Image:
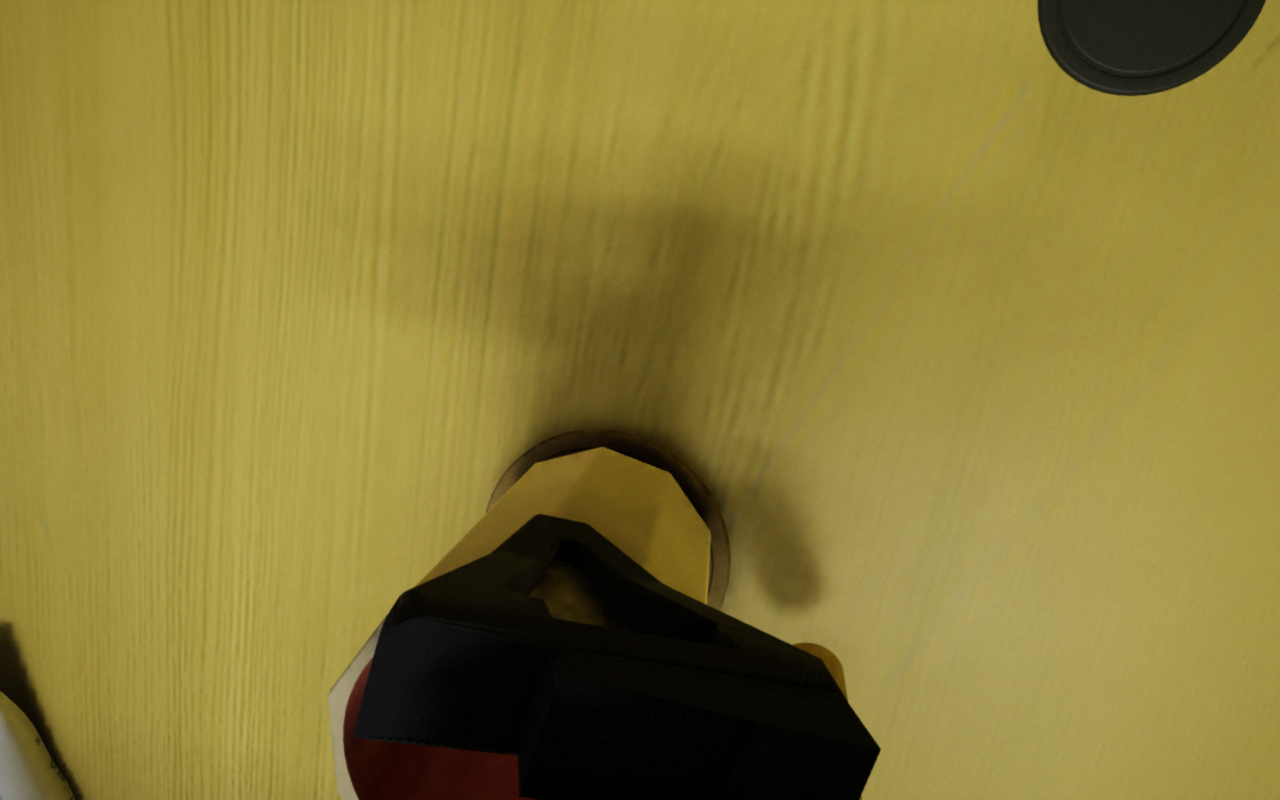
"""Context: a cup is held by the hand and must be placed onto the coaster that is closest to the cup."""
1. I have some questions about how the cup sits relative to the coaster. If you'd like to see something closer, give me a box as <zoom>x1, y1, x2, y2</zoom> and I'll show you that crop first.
<zoom>260, 230, 830, 800</zoom>
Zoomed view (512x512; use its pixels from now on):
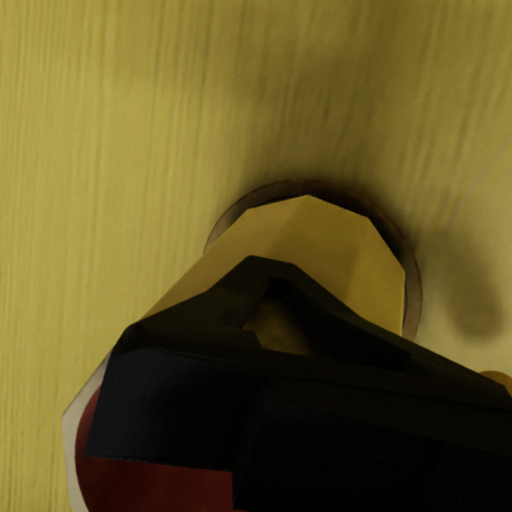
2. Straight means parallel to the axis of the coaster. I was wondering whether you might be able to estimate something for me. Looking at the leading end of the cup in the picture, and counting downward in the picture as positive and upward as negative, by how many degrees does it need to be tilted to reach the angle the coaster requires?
+2°
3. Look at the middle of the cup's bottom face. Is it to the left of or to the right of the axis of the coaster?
right
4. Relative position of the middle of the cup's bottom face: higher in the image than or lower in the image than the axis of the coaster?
higher
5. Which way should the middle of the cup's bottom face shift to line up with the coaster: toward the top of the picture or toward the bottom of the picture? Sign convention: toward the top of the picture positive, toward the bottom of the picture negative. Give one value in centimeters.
-0.6
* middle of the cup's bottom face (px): [307, 289]
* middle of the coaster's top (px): [306, 293]
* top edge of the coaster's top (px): [304, 180]
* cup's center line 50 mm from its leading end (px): [276, 358]
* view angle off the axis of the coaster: 29°
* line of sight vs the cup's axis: 29°
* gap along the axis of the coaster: 0.9 cm
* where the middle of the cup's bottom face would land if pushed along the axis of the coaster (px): [312, 280]
